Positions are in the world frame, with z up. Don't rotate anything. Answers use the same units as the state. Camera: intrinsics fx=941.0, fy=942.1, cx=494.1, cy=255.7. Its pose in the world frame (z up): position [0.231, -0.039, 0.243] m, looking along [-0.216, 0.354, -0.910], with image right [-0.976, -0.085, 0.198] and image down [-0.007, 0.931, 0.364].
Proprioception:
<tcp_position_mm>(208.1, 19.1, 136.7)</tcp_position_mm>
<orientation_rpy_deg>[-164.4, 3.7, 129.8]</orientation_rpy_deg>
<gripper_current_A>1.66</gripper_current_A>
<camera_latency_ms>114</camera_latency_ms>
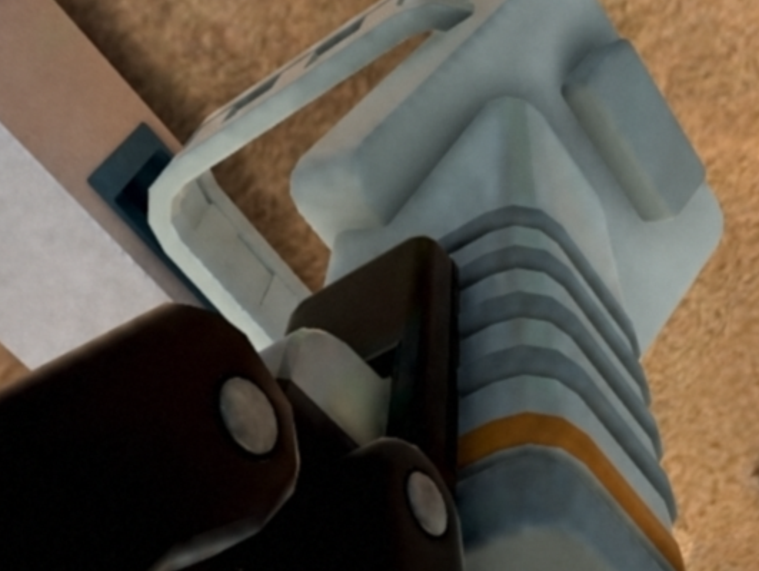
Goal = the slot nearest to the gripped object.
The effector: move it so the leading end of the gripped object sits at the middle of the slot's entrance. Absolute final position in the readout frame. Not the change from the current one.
(209.7, 22.4, 125.5)
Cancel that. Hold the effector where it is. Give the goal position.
(208.1, 19.1, 136.7)
